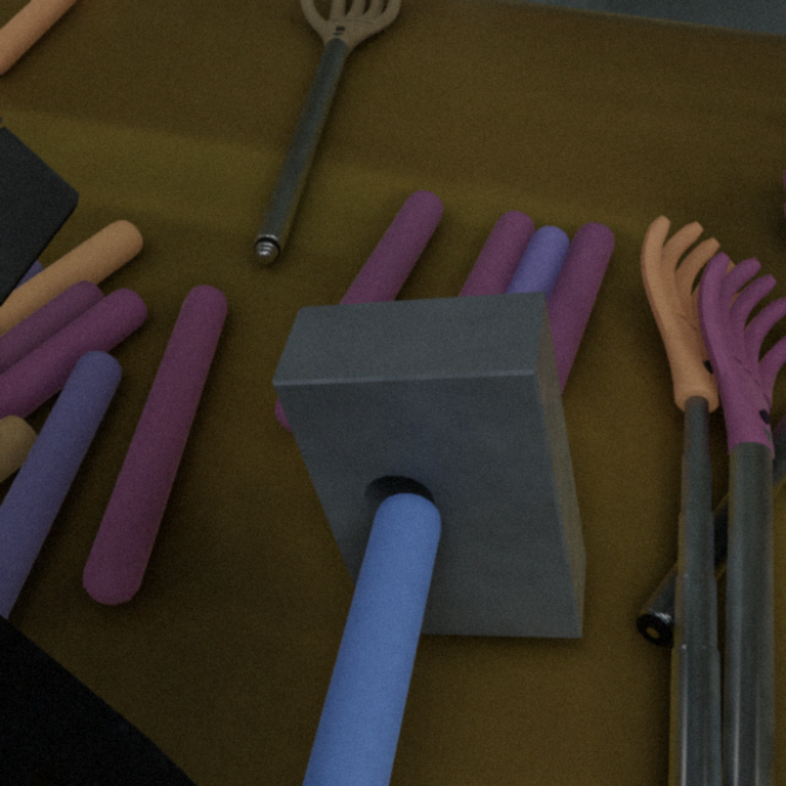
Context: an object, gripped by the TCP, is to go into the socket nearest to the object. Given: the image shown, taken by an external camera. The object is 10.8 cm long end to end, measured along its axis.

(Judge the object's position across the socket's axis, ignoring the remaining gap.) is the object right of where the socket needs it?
yes
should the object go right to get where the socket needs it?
no
